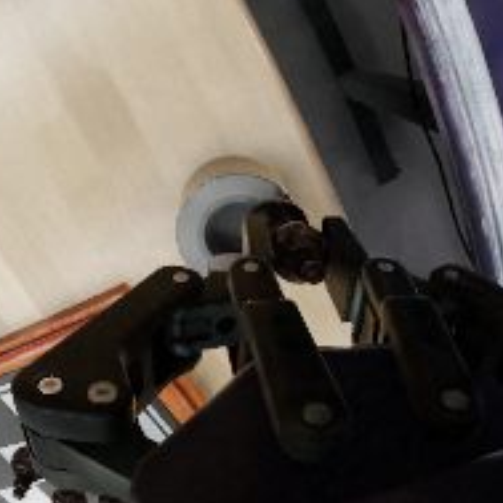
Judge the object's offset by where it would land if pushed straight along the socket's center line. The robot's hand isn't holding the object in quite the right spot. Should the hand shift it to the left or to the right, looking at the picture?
It should shift it to the left.
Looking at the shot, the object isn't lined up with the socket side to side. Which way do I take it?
Left
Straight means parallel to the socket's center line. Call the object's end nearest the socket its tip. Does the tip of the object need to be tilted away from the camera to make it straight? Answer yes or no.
no
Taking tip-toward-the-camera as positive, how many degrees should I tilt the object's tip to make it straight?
10 degrees
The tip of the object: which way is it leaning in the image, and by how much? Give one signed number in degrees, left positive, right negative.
5°
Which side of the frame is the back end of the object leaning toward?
Right
